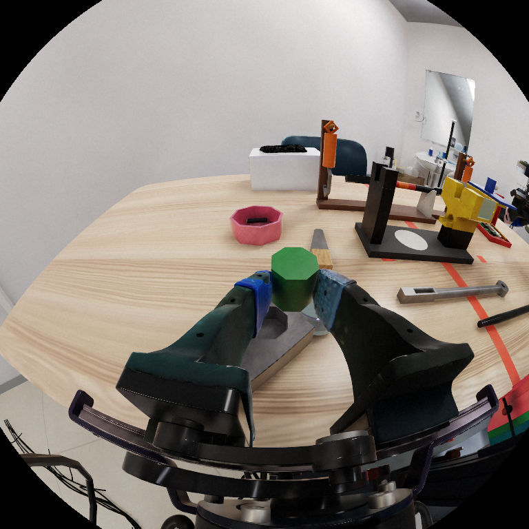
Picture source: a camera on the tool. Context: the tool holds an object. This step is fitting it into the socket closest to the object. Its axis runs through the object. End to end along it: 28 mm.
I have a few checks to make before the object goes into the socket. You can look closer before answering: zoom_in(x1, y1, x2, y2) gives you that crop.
zoom_in(220, 220, 360, 360)
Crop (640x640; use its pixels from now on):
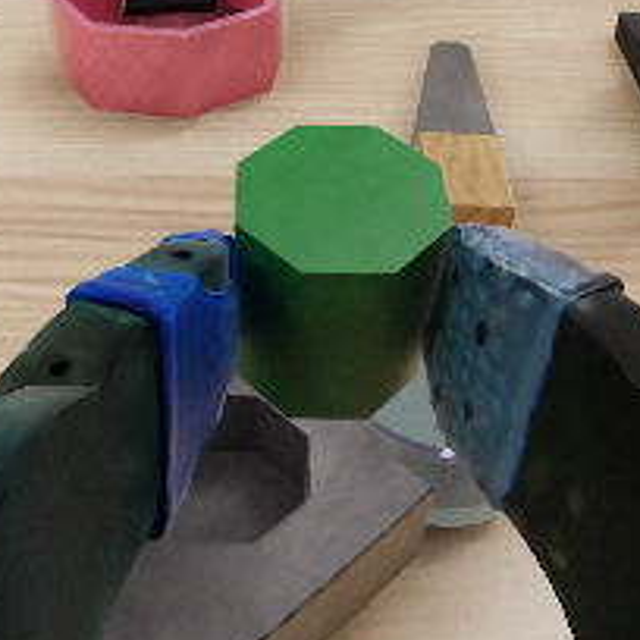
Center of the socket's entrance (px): (217, 464)
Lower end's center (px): (325, 344)
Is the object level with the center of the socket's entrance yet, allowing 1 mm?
No
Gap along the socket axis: 29.8 mm
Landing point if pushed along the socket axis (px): (313, 476)
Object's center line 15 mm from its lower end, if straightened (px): (332, 260)
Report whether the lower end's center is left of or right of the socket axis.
Right
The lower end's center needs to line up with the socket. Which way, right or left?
Left
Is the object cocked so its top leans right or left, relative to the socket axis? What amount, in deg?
1 deg right
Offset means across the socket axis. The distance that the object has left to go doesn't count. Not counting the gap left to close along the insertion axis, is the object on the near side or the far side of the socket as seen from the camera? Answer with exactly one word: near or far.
near
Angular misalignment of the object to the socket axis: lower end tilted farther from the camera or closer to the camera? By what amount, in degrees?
6 deg farther
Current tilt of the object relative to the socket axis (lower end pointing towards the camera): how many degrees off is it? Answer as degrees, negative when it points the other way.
-6
